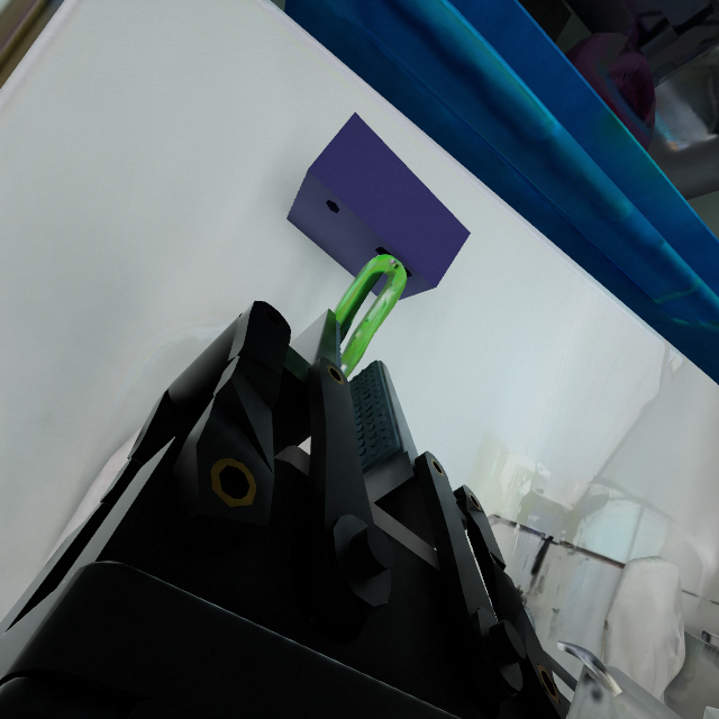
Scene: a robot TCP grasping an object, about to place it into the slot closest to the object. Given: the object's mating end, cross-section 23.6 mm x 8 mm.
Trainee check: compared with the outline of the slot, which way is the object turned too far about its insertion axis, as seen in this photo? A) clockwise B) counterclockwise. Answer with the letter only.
B
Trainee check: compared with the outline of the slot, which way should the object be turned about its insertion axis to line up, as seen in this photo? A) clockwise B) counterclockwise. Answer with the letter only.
A
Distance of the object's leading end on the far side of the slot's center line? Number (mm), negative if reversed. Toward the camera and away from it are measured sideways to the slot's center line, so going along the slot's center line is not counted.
-13
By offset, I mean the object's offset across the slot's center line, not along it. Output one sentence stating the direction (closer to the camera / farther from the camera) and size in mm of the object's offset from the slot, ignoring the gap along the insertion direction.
The object is 13 mm closer to the camera.
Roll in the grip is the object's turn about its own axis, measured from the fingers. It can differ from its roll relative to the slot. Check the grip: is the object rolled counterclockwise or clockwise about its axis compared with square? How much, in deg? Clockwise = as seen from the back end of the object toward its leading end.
counterclockwise, 10 deg
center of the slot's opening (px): [394, 262]
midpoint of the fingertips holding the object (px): [340, 357]
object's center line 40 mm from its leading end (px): [354, 323]
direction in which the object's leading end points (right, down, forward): [0.51, -0.82, 0.27]
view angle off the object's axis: 58 deg
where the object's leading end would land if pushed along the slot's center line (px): [401, 252]
